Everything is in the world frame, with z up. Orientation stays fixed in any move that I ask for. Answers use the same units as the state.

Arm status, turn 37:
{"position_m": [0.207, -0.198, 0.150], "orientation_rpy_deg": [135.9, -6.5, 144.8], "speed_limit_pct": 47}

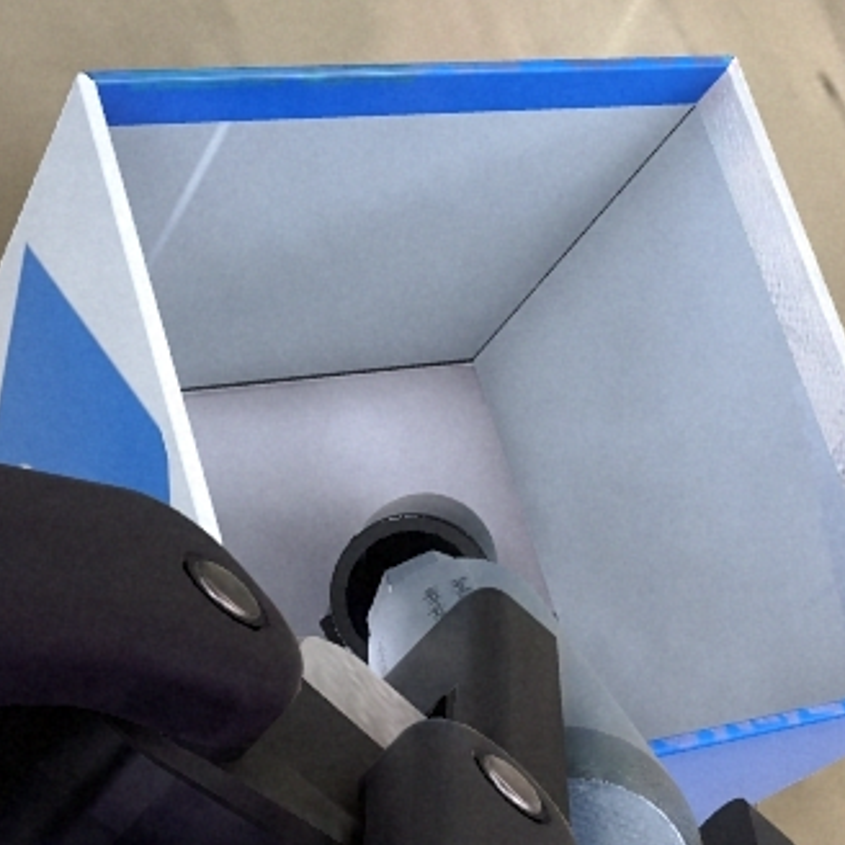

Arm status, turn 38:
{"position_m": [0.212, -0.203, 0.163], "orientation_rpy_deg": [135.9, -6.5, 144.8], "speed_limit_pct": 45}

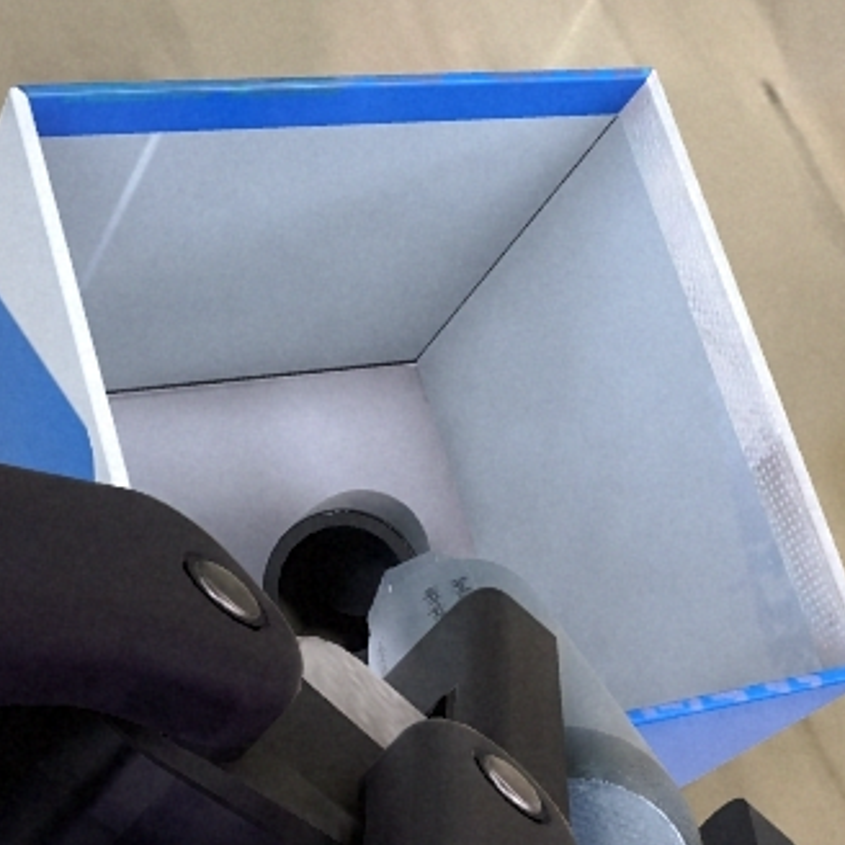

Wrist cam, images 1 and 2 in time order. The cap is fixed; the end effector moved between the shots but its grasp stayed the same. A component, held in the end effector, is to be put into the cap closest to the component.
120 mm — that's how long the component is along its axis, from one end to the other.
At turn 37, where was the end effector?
[0.207, -0.198, 0.150]
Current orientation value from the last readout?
[135.9, -6.5, 144.8]
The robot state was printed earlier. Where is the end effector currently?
[0.212, -0.203, 0.163]
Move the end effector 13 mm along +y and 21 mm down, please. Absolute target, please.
[0.212, -0.190, 0.142]
